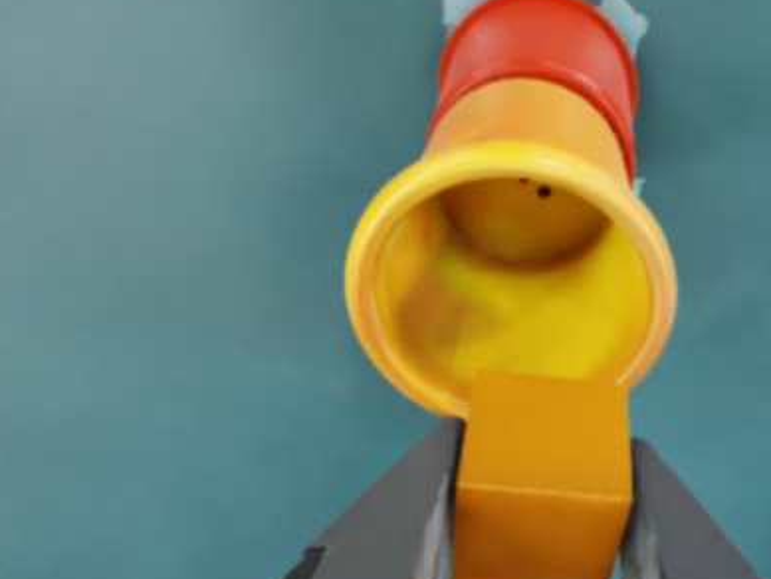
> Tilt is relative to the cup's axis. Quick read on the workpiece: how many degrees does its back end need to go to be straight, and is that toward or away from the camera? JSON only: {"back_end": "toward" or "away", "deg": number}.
{"back_end": "toward", "deg": 5}
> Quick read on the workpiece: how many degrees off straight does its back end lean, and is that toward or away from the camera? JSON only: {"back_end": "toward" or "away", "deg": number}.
{"back_end": "away", "deg": 5}
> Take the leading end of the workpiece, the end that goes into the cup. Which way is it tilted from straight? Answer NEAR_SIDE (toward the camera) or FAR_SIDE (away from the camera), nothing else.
NEAR_SIDE
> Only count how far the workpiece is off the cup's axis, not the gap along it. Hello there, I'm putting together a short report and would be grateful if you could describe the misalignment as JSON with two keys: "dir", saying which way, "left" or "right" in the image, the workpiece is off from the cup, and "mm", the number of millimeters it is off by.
{"dir": "right", "mm": 7}
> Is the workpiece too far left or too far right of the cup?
right
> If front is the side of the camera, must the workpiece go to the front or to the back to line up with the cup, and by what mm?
To the front, 12 mm.
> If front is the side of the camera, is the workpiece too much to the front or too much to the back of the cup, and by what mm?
Too much to the back, 12 mm.
